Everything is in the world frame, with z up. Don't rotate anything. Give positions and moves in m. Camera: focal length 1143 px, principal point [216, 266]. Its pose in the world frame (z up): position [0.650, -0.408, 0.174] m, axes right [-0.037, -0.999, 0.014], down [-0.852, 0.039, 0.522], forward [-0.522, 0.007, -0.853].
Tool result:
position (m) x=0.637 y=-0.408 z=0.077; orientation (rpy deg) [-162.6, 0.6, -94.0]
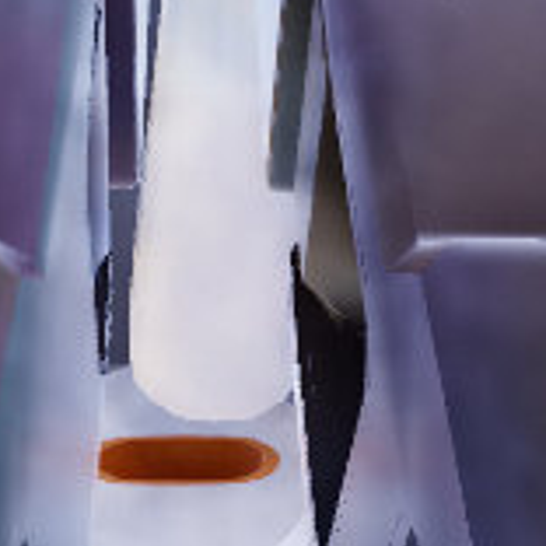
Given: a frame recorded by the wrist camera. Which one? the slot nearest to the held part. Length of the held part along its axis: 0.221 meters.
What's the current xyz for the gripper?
x=0.637 y=-0.408 z=0.077

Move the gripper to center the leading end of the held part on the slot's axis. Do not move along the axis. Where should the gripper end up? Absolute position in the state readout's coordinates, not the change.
x=0.638 y=-0.404 z=0.076

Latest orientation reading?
[-162.6, 0.6, -94.0]
